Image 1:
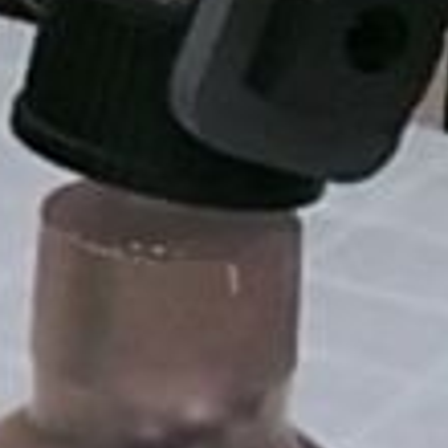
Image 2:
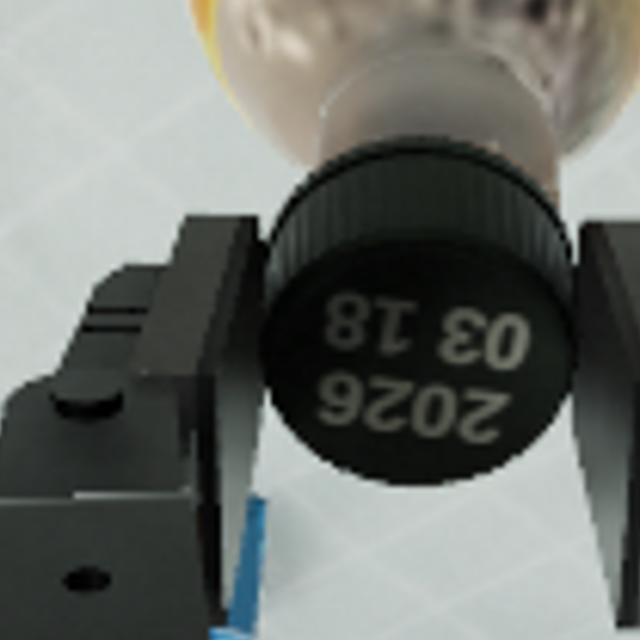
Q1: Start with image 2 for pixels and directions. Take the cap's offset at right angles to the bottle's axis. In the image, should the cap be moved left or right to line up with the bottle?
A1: Right

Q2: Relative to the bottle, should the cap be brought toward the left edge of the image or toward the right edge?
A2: It should be brought toward the right edge.

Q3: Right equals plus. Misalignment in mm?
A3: -2.0 mm

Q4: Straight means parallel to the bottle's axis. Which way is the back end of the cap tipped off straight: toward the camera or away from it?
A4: The back end is tipped toward the camera.

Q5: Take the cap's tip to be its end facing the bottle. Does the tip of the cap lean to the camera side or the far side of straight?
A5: It leans to the far side, by 9°.

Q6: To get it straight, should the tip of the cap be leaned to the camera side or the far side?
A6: Lean it 9° to the camera side.
